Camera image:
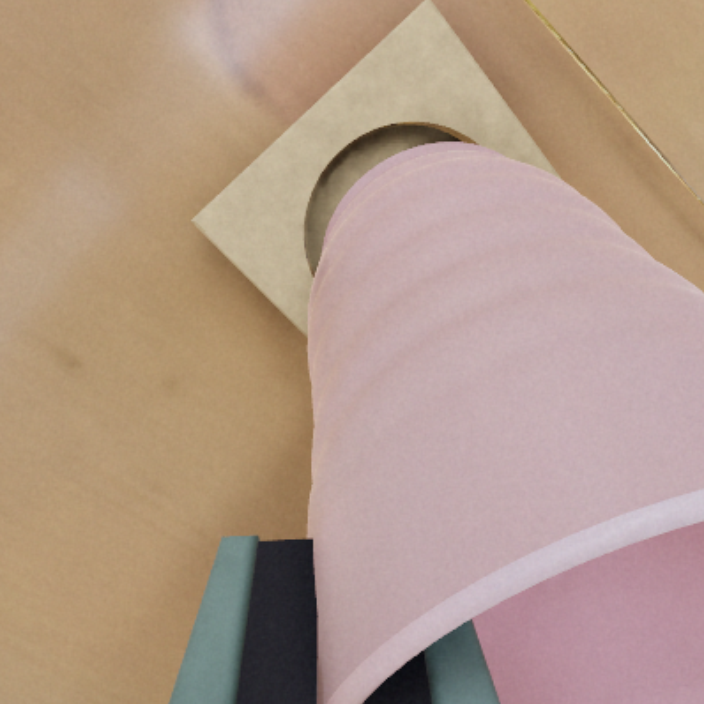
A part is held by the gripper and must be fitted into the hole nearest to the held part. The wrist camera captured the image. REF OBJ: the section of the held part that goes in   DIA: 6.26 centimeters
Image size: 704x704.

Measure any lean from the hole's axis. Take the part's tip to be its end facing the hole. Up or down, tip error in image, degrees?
Up 19.4°
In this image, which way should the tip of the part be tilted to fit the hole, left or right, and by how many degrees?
Right, 4.4 degrees
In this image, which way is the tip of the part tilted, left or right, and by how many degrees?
Left, 4.4 degrees
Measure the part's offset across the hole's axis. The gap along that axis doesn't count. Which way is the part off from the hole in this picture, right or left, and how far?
Right, 2.3 mm
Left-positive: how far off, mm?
-2.3 mm
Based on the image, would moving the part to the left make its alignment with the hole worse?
No
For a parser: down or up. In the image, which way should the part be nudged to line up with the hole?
up
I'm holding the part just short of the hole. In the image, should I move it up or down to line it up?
up
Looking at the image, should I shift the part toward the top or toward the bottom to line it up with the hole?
Shift it toward the top of the image.
